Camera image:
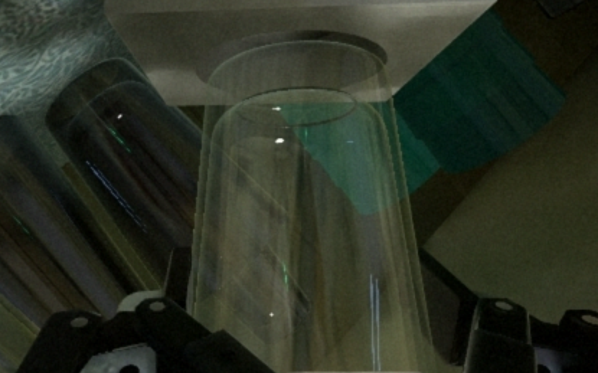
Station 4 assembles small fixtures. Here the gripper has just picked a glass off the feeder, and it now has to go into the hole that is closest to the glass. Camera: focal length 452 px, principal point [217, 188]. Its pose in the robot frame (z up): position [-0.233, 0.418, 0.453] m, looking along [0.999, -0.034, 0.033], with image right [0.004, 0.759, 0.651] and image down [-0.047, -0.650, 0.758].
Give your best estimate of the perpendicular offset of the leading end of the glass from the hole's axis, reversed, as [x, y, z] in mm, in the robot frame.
[0.2, -1.7, -1.4]

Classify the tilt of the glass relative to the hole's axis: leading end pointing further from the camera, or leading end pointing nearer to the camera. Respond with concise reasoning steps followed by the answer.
If it were straight, the glass would be seen about 72° from end-on
It's seen about 68° from end-on
Its tail end leans 72 - 68 = 4° nearer to the camera, so its leading end points further from the camera
Answer: Further

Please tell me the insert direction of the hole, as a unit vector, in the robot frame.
[0.13, 0.64, -0.75]

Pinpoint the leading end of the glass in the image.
[294, 76]

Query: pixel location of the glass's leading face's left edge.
[212, 82]

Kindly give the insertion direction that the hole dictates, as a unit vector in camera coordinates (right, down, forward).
[0.00, -1.00, 0.08]

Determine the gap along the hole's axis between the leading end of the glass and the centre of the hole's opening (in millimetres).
2.5

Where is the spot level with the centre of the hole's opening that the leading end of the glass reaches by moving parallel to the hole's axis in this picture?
[294, 69]

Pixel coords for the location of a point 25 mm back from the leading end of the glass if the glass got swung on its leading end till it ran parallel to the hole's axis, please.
[295, 144]
